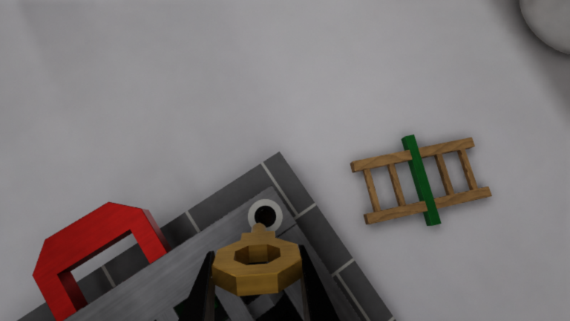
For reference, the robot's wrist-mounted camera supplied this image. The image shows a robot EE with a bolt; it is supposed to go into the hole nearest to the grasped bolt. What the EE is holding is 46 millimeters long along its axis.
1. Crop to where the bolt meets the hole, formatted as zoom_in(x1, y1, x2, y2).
zoom_in(210, 170, 310, 270)
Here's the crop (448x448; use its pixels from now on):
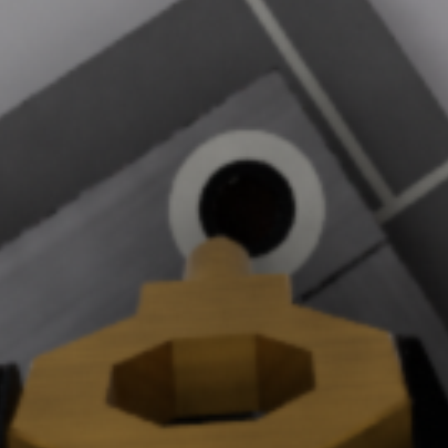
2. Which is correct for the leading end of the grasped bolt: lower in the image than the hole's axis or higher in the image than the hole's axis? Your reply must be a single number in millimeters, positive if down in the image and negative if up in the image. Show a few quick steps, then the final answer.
Lower end at (219, 255), hole at (247, 208)
Gap along the axis ≈ 7.9 mm
Pushed straight in, it lands at (218, 257)
Its miss has a component of 48.4 px down in the image
Scale that way ≈ 10.66 px/mm
Offset = 48.4 / 10.66 = 4.5 mm
Answer: 4.5
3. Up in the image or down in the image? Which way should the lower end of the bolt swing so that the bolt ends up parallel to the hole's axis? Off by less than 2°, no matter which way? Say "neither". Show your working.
Lower end at (219, 255)
30 mm back along its center line: (214, 402)
If it were straight, that would be at (222, 248)
The difference has a component of 154.8 px down in the image
At about 14.74 px/mm, that's 154.8 / 14.74 = 10.5 mm
Its tail end leans asin(10.5 / 30) = 20° that way, so its lower end points up in the image
Answer: down
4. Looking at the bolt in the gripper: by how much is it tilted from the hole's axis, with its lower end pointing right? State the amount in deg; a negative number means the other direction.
1
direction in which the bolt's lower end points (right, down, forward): [-0.07, -0.14, 0.99]
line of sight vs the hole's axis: 3°
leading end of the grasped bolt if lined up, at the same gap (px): (249, 204)
